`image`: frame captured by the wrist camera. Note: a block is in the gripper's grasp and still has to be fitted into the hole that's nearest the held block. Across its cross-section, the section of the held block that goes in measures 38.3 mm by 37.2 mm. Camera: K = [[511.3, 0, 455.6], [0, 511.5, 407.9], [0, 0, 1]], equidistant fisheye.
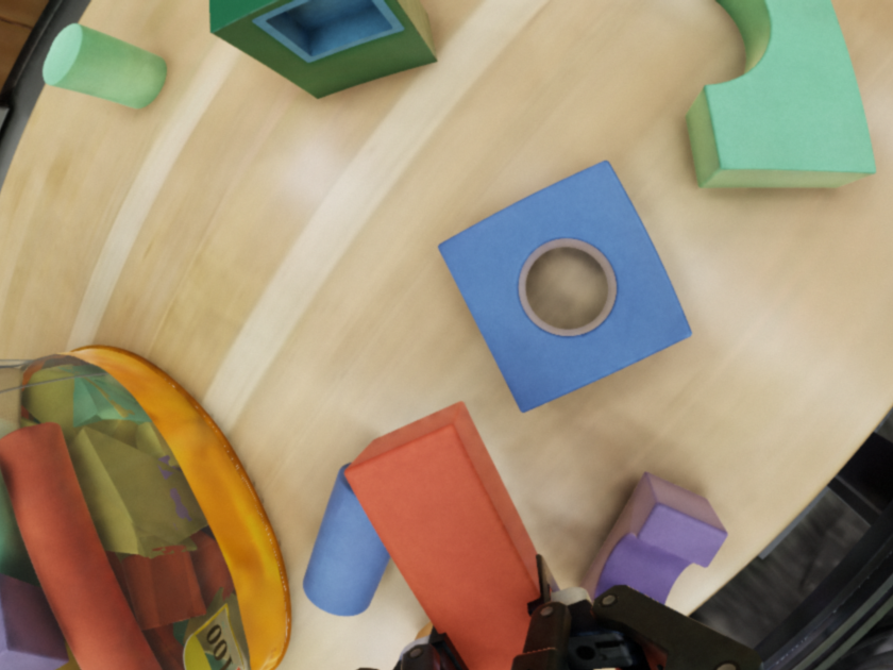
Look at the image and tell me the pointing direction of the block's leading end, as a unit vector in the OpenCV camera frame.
[-0.43, -0.89, -0.14]
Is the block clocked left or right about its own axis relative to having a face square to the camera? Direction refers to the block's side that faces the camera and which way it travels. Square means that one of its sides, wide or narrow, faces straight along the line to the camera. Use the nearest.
left
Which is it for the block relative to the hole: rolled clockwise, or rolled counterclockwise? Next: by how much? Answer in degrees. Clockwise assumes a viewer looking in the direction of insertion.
clockwise, 8°
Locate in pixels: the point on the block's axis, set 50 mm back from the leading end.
(471, 559)
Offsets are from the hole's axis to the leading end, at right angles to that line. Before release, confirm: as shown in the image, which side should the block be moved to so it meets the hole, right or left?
Left
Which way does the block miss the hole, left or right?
right
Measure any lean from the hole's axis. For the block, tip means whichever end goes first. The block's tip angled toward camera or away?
away
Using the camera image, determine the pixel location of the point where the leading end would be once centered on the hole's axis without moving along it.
(399, 420)
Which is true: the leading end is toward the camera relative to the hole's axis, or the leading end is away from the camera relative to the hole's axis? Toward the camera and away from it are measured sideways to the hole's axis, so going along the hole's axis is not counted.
toward
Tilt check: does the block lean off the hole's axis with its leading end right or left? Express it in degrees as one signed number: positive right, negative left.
-15
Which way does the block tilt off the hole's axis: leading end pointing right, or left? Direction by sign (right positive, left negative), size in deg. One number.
-15
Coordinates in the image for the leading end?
(406, 432)
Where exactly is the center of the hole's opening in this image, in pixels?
(331, 23)
